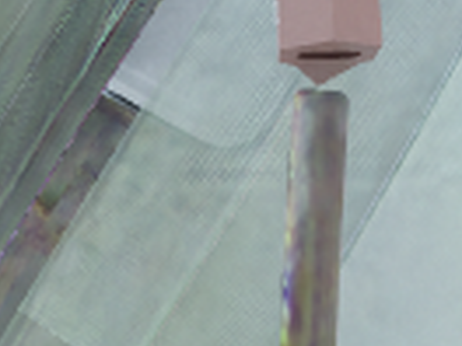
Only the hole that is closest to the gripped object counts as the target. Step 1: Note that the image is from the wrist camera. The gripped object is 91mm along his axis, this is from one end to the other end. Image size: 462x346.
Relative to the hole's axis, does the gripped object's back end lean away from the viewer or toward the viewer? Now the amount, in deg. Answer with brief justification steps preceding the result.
If it were straight, the gripped object would be seen about 78° from end-on
It's seen about 80° from end-on
Its back end leans 80 - 78 = 2° away from the viewer, so its leading end points toward the viewer
Final answer: 2° away
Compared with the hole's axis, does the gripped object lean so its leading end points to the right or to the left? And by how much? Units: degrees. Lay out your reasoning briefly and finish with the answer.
Leading end at (320, 90)
50 mm back along its center line: (313, 311)
If it were straight, that would be at (330, 311)
The difference has a component of 16.7 px to the left
At about 4.48 px/mm, that's 16.7 / 4.48 = 3.7 mm
Its back end leans asin(3.7 / 50) = 4° that way, so its leading end points to the right
Final answer: 4° right
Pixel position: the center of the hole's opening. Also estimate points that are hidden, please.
(328, 55)
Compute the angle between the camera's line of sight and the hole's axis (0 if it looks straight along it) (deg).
76
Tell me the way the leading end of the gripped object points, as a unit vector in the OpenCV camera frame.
[0.04, -0.99, 0.13]
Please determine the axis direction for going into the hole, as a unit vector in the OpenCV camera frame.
[-0.03, -0.99, 0.16]
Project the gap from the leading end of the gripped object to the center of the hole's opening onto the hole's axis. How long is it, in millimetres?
7.7 mm
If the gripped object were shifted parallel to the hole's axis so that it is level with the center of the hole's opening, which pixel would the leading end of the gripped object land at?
(319, 58)
